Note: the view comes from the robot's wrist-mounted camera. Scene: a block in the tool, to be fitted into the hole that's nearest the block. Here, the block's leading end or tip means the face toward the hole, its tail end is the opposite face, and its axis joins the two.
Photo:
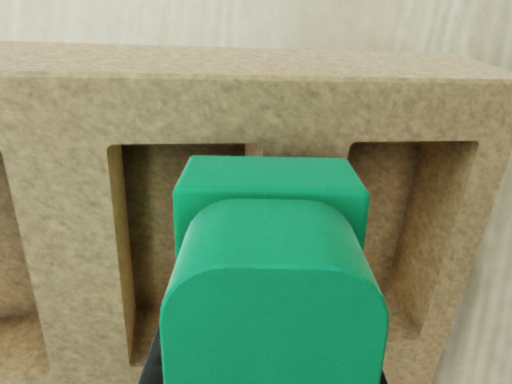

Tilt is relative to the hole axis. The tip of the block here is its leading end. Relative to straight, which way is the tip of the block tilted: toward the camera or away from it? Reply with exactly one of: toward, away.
away

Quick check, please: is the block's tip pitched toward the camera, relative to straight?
No

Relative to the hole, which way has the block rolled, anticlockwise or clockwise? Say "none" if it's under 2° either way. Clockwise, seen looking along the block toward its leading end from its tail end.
none

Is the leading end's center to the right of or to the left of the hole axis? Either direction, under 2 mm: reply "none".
right

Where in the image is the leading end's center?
(264, 292)

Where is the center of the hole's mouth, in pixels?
(189, 267)

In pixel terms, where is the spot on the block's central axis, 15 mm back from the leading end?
(265, 337)

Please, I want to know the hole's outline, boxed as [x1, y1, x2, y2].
[105, 142, 263, 367]

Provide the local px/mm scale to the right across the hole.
4.2

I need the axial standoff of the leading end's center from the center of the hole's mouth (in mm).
12.0

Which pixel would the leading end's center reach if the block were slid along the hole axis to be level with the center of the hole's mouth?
(255, 260)

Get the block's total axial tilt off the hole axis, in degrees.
12
